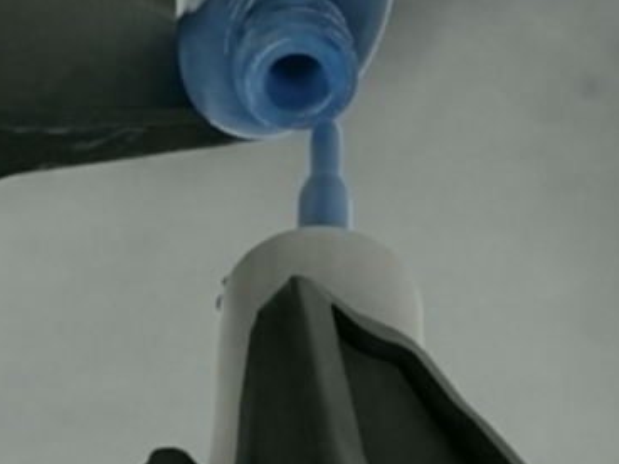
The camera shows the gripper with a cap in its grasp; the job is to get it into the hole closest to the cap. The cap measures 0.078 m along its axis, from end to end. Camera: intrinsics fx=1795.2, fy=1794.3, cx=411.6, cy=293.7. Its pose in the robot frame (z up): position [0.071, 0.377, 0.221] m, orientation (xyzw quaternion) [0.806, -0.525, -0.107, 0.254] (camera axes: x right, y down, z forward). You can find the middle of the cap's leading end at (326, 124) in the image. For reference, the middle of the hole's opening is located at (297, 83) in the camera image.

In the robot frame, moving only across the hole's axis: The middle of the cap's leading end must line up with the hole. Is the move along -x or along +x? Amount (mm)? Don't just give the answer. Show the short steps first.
Move right ≈ -2.5 mm, along [0.49, -0.87, 0.00]
Move farther from the camera ≈ -2.0 mm, along [-0.87, -0.49, 0.00]
x: -2.5 × 0.49 + -2.0 × -0.87 = 0.5 mm
Answer: 0.5 mm +x
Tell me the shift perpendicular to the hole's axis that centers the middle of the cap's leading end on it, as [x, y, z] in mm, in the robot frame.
[0.5, 3.1, 0.0]
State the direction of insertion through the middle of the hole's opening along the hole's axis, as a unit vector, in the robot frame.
[0.00, 0.00, -1.00]
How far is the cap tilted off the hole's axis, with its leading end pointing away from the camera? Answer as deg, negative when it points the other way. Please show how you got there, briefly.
Leading end at (326, 124)
20 mm back along its center line: (323, 225)
If it were straight, that would be at (338, 223)
The difference has a component of 1.1 px farther from the camera
At about 9.78 px/mm, that's 1.1 / 9.78 = 0.1 mm
Its back end leans asin(0.1 / 20) = 0° that way
Answer: 0
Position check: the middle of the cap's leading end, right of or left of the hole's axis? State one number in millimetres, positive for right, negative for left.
2.5
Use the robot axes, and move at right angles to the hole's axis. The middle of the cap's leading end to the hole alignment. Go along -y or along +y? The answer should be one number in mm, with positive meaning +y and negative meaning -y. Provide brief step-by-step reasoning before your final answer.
Move right ≈ -2.5 mm, along [0.49, -0.87, 0.00]
Move farther from the camera ≈ -2.0 mm, along [-0.87, -0.49, 0.00]
y: -2.5 × -0.87 + -2.0 × -0.49 = 3.2 mm
Answer: 3.2
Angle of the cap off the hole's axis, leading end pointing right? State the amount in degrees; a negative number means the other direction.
4
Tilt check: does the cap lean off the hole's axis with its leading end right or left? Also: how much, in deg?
4 deg right
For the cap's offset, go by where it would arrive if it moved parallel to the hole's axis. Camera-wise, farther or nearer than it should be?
Farther
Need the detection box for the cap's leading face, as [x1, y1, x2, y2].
[312, 111, 340, 136]
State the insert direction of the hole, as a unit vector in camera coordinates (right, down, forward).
[-0.09, -0.52, 0.85]
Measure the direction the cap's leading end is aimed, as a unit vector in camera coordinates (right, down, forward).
[-0.03, -0.53, 0.85]
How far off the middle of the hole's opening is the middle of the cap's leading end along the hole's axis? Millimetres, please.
5.9 mm
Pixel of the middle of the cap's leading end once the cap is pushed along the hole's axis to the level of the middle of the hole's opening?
(323, 98)
